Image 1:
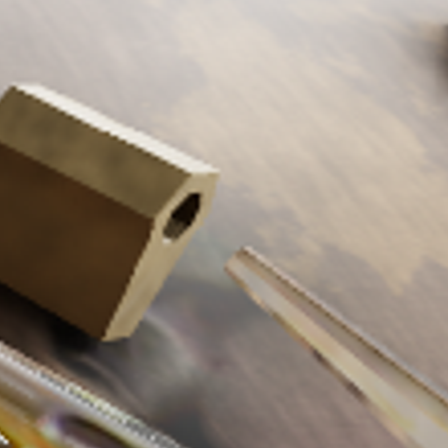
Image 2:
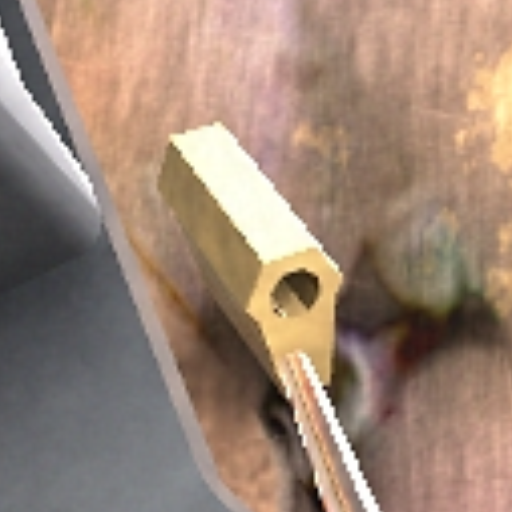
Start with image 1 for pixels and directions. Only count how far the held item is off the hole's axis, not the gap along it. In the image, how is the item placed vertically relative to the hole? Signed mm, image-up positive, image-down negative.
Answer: -2.2 mm
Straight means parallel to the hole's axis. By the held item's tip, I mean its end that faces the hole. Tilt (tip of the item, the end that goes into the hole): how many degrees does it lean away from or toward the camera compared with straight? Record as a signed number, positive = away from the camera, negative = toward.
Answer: 8.0°
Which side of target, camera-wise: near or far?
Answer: Near.
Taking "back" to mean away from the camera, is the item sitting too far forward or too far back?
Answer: too far forward
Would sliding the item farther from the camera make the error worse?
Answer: No
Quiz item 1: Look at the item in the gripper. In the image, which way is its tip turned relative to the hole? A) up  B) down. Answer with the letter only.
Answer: A
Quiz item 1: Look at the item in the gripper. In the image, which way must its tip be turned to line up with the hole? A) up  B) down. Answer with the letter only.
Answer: B
